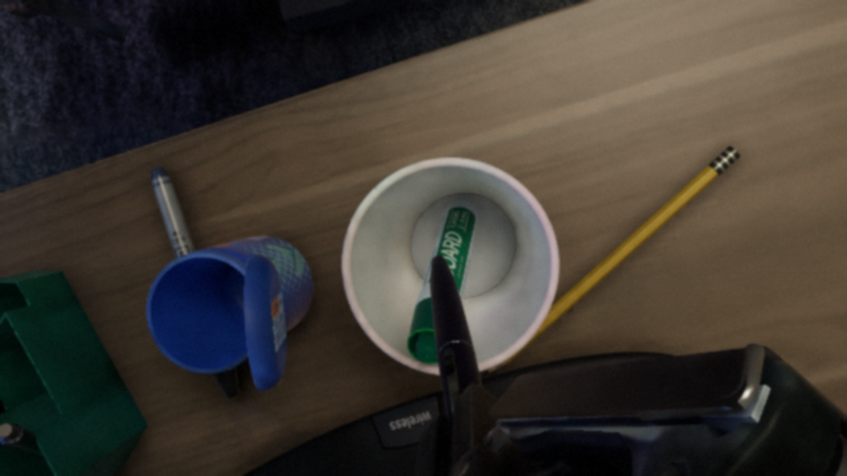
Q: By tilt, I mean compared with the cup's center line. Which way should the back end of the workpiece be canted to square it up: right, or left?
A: It should be canted left.
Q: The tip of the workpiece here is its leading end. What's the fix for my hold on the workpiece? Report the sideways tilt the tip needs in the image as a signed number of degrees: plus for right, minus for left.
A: 9°
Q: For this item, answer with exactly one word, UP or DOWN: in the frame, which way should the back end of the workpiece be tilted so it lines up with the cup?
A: UP
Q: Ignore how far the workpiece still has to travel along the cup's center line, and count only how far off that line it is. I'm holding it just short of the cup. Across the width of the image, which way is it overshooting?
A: To the left.
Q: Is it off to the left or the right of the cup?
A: left
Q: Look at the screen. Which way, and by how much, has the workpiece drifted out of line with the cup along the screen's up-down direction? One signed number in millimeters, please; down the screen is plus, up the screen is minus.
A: -5.9 mm
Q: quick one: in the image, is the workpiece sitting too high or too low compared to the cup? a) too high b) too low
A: a
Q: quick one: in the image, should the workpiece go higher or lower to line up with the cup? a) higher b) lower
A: b
